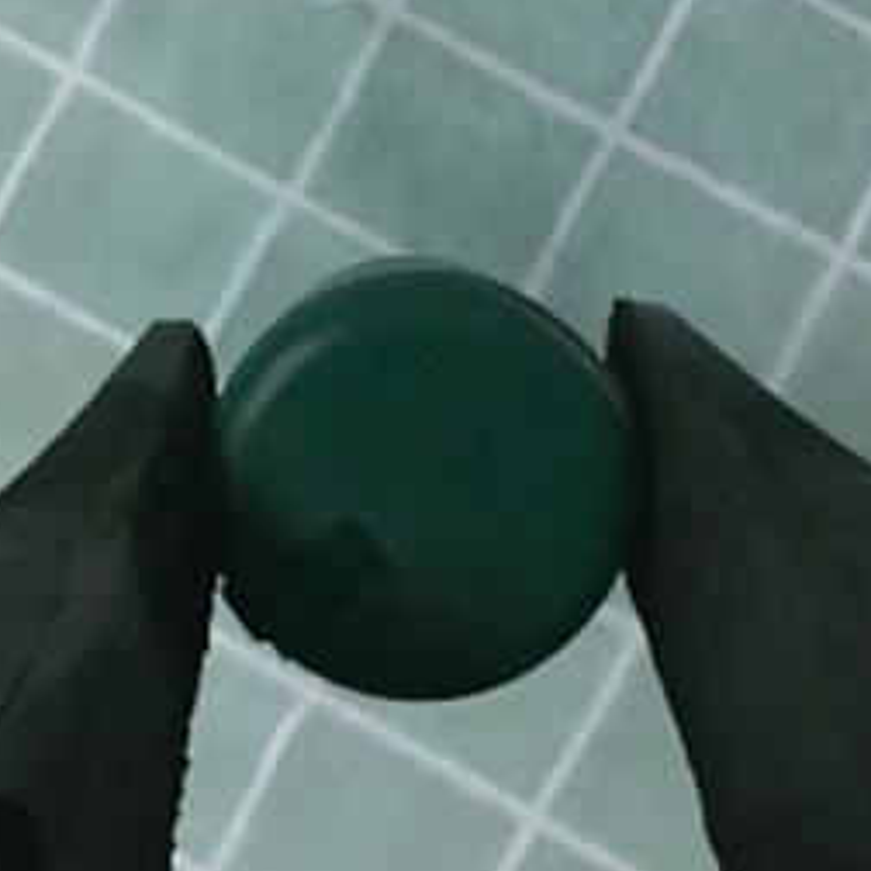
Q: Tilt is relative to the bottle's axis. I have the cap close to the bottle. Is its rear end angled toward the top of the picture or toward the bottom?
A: Bottom

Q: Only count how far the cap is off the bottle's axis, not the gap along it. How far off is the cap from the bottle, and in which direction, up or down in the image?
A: 14.4 mm up

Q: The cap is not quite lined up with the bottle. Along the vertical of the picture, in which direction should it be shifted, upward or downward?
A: Downward

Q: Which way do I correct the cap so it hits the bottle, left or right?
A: left
